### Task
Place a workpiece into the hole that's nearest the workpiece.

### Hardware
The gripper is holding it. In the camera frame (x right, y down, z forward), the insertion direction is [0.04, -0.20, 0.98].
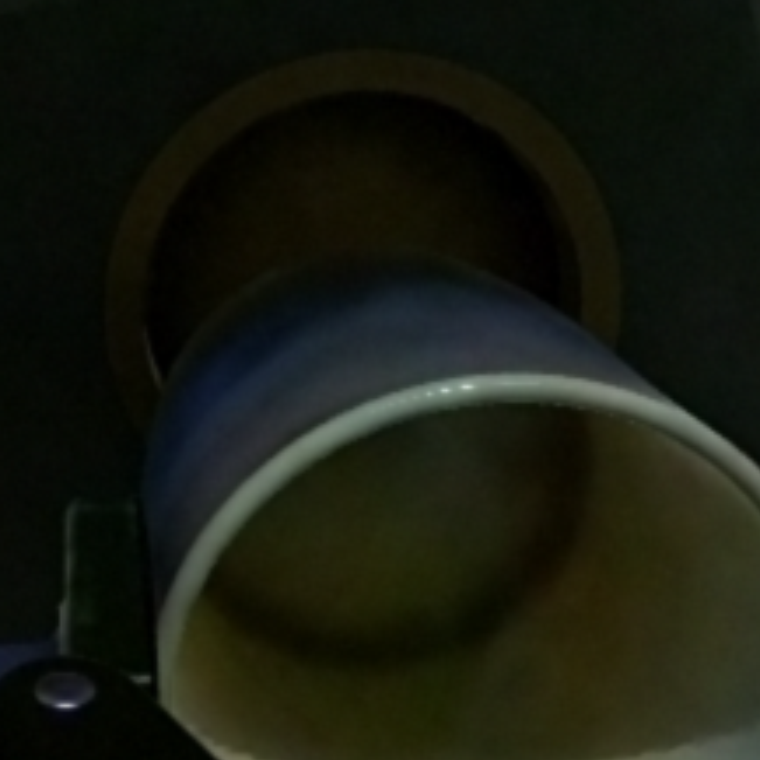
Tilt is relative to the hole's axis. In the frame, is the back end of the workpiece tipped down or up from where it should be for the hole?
down
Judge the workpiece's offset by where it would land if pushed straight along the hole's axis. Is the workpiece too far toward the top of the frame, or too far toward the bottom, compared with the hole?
Too far toward the bottom
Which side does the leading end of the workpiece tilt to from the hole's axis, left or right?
left
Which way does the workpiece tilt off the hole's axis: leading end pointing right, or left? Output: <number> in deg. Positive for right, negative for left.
-2
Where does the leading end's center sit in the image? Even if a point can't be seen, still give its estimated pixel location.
(363, 449)
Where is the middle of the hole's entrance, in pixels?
(361, 310)
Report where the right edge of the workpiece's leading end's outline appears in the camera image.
(576, 449)
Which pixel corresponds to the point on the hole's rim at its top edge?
(369, 90)
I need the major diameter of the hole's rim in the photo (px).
441 px
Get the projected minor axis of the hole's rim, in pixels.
422 px
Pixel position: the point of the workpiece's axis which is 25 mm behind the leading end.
(401, 526)
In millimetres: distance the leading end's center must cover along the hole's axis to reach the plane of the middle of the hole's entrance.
Can't tell exactly from nearly end-on: roughly 22 to 46 mm. A look from the side would help.
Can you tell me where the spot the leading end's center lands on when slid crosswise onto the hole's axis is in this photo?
(391, 353)
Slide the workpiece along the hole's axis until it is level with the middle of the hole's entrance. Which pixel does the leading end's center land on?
(336, 395)
